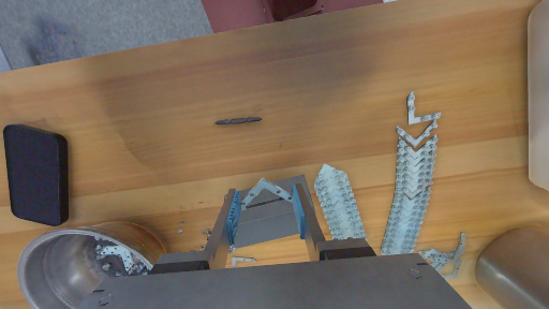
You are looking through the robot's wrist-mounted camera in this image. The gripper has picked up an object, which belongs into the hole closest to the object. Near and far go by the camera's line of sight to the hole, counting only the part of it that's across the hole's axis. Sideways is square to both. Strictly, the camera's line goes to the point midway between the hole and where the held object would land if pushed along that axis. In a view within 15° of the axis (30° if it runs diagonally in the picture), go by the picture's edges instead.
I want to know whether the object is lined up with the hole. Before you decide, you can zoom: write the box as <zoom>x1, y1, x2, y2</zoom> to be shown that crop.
<zoom>230, 140, 340, 250</zoom>
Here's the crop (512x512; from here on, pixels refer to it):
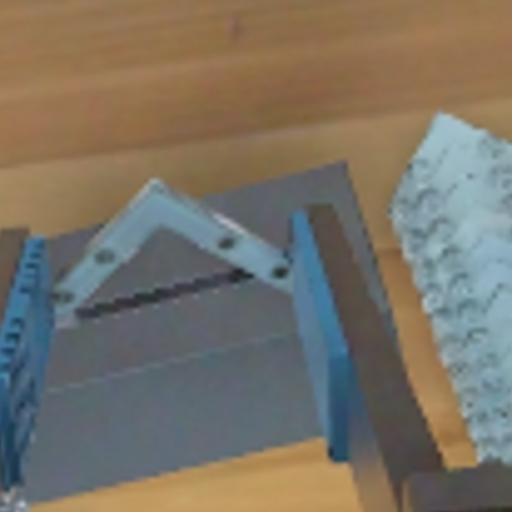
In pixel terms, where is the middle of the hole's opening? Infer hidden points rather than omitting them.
(178, 290)
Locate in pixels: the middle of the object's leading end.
(176, 306)
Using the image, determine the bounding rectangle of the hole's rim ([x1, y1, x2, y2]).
[72, 256, 288, 324]
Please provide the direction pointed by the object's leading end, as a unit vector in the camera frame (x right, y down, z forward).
[0.10, 0.82, 0.56]
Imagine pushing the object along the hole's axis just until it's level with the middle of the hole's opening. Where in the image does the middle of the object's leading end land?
(201, 361)
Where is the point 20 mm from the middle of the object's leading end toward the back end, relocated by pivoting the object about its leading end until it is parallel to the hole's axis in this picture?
(147, 244)
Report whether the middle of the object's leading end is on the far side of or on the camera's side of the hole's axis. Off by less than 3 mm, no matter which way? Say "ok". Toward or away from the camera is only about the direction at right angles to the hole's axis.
Camera's side
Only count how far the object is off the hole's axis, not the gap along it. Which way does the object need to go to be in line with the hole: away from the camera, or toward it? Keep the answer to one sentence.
It needs to go away from the camera.
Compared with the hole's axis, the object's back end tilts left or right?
Right
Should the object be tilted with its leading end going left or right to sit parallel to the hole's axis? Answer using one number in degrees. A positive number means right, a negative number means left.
10
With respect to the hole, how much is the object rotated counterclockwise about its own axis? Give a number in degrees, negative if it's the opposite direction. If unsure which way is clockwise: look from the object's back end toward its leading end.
-1
